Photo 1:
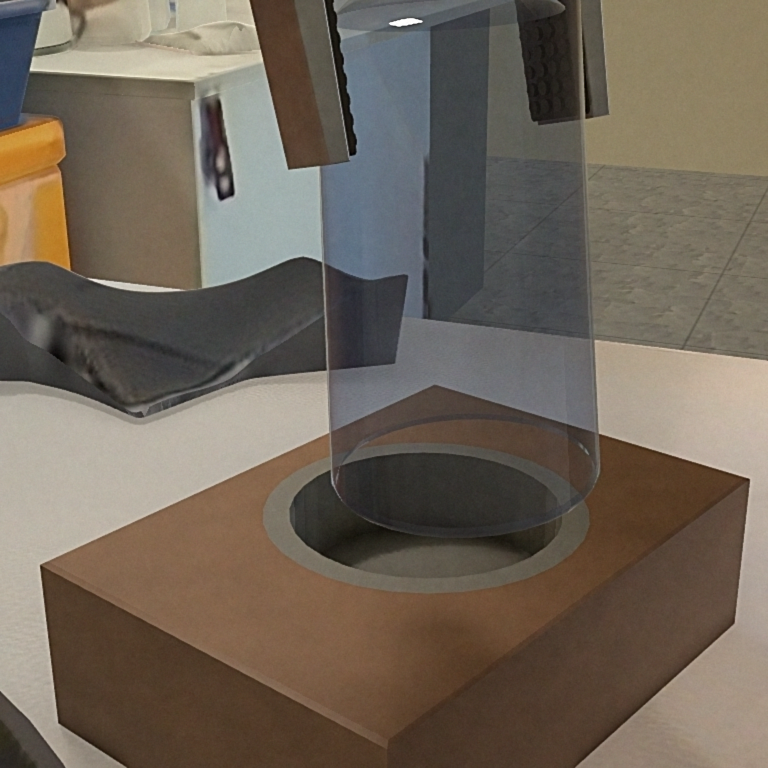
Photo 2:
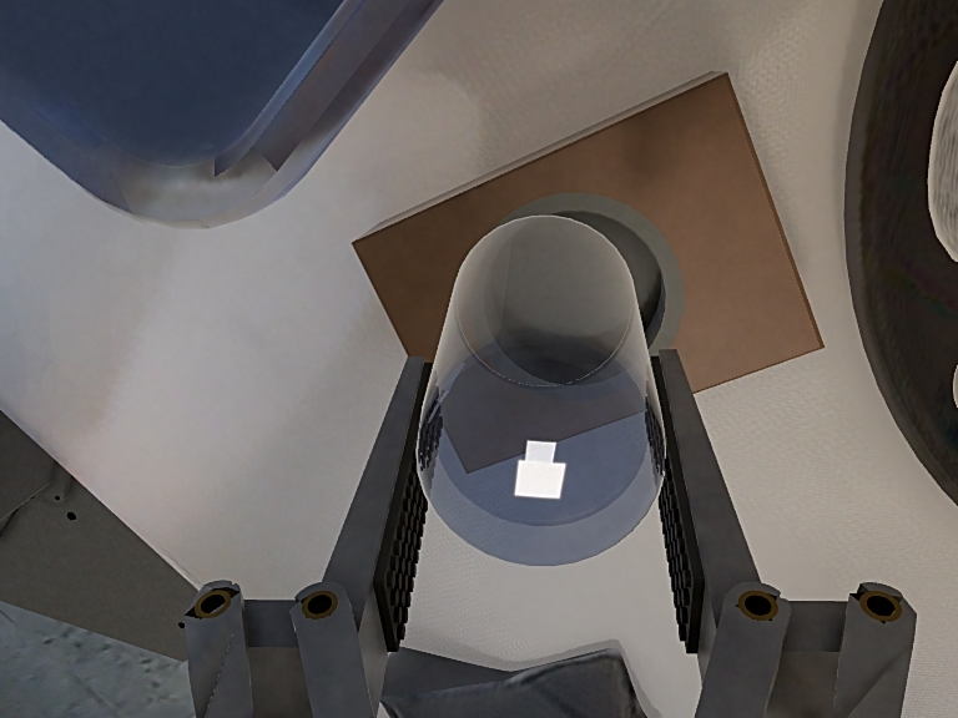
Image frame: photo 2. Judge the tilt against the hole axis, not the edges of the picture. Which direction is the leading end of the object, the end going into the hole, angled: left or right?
left
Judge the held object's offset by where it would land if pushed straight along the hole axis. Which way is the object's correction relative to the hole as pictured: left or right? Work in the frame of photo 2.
Right
